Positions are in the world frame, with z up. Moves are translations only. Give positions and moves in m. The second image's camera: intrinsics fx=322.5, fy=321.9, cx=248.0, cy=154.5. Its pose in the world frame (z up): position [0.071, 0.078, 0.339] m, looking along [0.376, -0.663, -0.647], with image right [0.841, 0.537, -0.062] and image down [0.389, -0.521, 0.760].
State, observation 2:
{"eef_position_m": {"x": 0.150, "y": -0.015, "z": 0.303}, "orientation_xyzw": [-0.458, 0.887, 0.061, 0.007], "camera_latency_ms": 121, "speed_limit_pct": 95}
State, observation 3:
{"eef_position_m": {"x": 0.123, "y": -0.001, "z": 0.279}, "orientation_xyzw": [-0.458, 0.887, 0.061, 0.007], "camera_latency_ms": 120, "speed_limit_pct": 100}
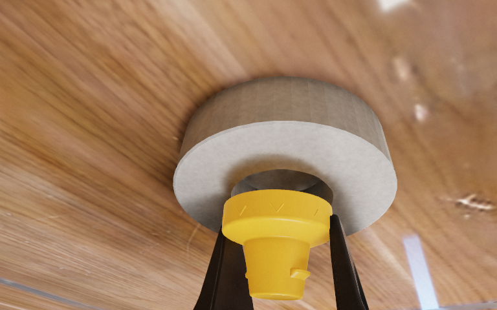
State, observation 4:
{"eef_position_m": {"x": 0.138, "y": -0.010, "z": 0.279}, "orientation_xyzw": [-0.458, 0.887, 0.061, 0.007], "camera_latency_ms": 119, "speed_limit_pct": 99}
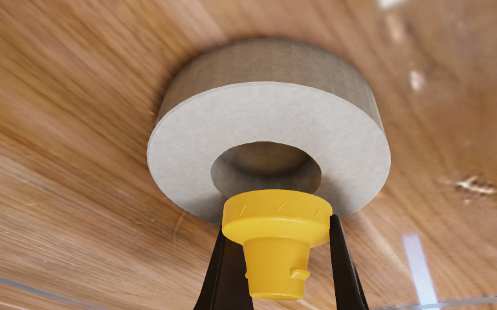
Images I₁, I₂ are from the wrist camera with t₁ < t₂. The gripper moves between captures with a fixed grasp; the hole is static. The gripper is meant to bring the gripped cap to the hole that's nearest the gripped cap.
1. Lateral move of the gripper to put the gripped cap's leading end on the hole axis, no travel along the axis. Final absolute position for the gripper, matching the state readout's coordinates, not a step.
{"x": 0.132, "y": -0.009, "z": 0.279}
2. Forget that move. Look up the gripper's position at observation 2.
{"x": 0.150, "y": -0.015, "z": 0.303}
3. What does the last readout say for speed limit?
99%
